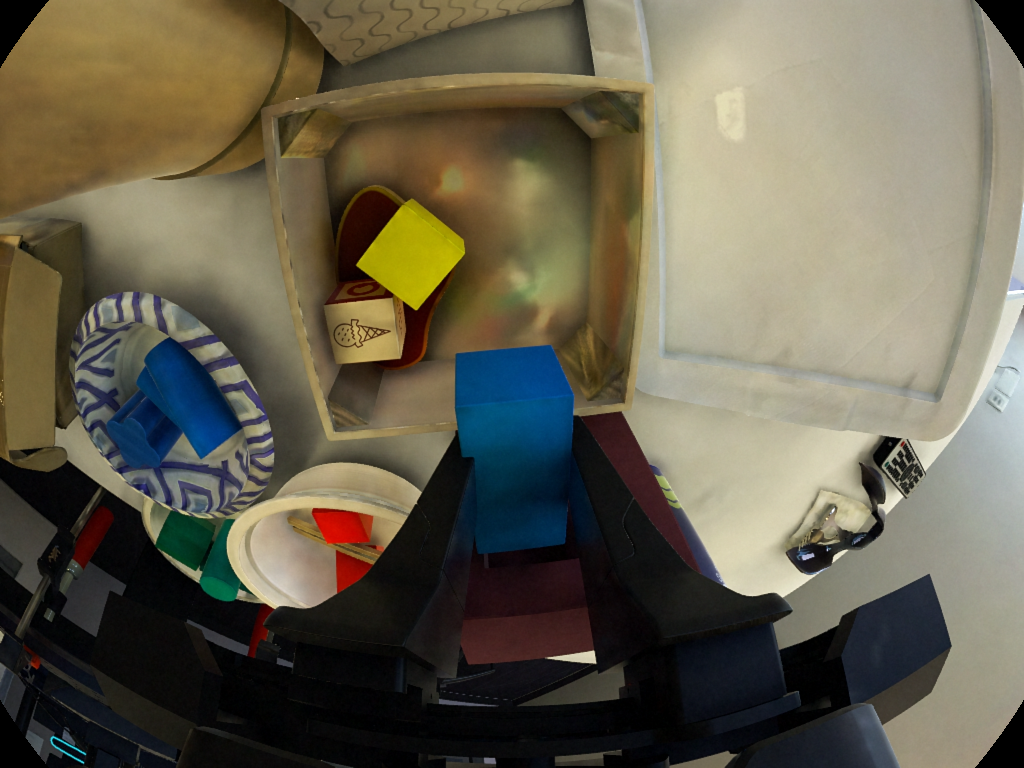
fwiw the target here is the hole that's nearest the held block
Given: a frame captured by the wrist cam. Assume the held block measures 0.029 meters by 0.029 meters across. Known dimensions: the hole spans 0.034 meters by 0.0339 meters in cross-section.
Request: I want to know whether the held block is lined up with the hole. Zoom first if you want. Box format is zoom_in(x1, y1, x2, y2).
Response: zoom_in(300, 320, 680, 700)
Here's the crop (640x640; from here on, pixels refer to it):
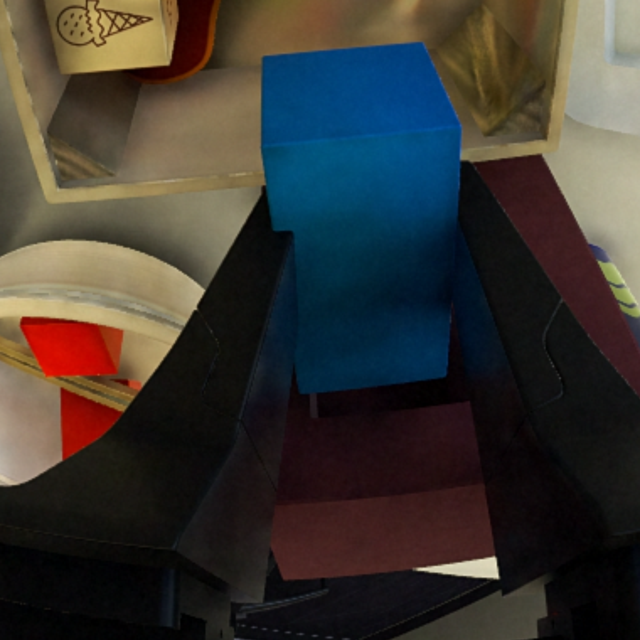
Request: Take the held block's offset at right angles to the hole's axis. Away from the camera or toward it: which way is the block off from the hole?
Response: toward
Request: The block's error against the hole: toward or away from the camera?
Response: Toward
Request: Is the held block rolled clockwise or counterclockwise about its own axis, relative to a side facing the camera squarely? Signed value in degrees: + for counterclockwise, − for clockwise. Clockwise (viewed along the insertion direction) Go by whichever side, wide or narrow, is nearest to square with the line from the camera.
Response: 5
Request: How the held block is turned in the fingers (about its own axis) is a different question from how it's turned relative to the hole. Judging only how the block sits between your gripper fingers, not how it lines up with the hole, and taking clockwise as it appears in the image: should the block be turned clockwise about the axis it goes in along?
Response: Yes
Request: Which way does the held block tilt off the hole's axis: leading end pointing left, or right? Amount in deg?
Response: 0°
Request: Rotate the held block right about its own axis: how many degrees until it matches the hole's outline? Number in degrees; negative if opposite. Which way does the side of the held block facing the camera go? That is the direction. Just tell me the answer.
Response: -1
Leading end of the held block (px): (364, 333)
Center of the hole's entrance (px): (384, 348)
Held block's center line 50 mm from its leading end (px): (353, 133)
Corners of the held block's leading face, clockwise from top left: (292, 291), (420, 277), (446, 378), (299, 395)
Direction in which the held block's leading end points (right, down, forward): [0.04, 0.86, 0.51]
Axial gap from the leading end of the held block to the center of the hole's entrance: 8.2 mm
